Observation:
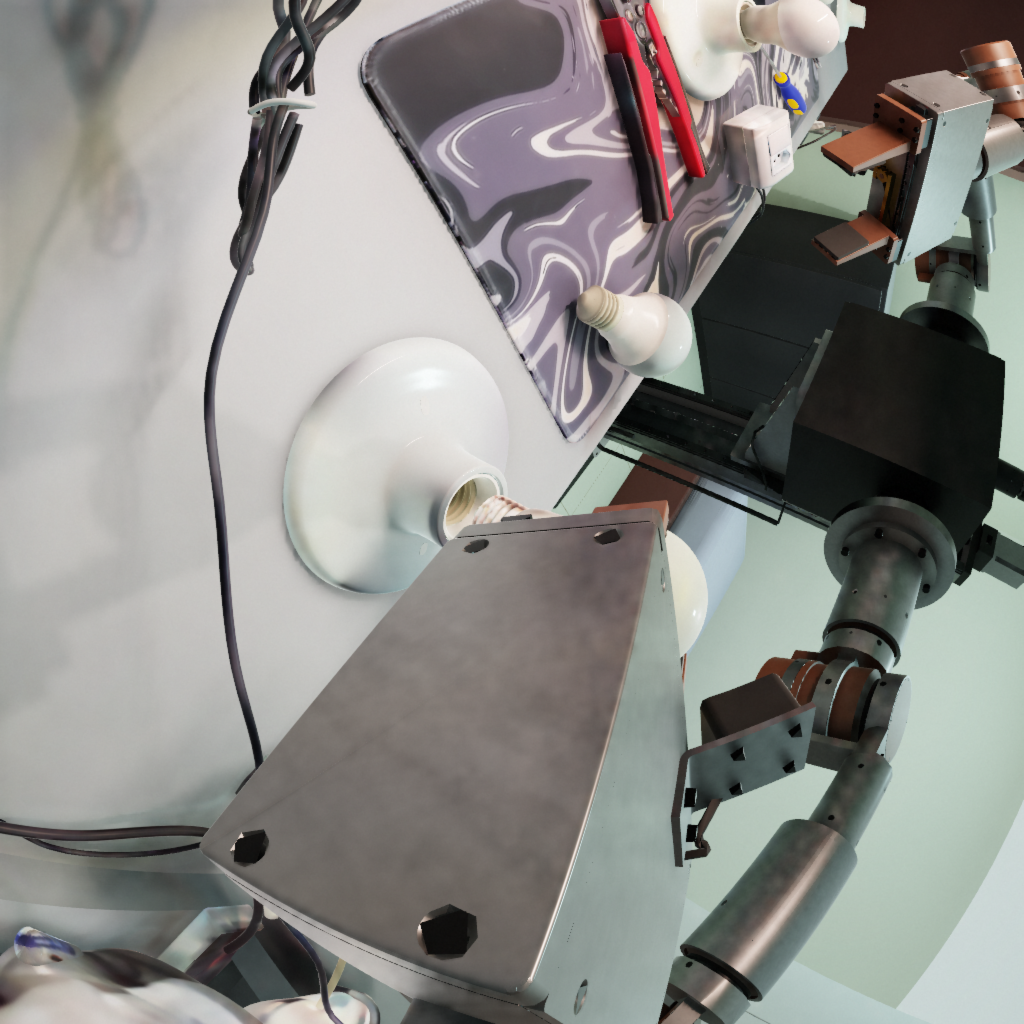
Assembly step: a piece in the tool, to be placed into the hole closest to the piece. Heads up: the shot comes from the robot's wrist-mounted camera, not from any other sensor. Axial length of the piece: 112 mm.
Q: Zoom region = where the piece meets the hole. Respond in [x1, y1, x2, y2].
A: [360, 430, 510, 580]
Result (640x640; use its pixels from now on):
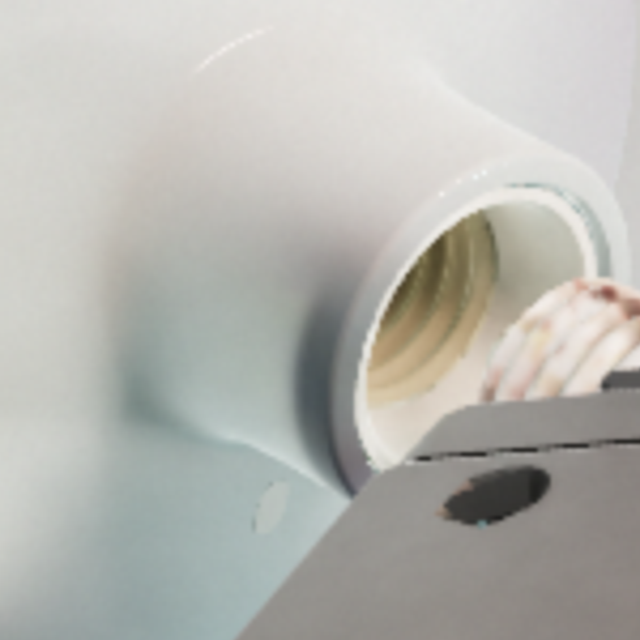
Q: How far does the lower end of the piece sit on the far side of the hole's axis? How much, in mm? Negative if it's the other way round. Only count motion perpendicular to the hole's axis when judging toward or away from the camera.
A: +0.2
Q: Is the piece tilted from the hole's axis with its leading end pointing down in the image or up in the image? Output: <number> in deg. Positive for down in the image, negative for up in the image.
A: 0
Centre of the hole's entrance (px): (490, 346)
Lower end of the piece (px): (508, 357)
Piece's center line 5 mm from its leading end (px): (541, 376)
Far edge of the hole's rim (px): (577, 396)
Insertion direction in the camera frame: [-0.73, -0.39, 0.57]
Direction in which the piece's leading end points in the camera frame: [-0.74, -0.40, 0.55]
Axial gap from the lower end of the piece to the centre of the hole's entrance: 2.8 mm
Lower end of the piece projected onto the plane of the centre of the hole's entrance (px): (491, 347)
